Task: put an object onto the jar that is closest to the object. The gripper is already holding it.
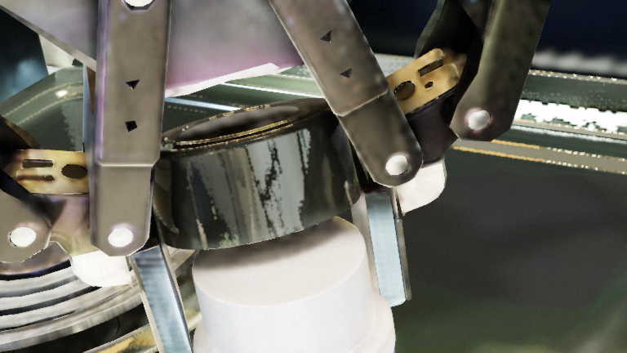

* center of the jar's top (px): [278, 254]
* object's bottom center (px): [261, 214]
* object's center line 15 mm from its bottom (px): [245, 148]
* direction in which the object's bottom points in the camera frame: [0.22, 0.95, 0.21]
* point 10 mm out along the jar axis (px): [270, 214]
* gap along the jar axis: 7.9 mm
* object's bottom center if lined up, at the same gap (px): [271, 222]
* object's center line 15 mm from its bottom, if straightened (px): [249, 154]
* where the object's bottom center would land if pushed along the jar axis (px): [267, 245]

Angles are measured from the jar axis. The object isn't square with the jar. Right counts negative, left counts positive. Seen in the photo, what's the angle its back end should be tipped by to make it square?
-2°

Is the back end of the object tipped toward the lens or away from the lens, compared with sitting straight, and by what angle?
Away from the lens, 16°

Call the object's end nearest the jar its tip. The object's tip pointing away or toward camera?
toward

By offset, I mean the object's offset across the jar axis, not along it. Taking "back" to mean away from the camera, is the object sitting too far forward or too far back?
too far back

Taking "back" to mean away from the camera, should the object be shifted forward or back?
forward

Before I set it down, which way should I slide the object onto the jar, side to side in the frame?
Right
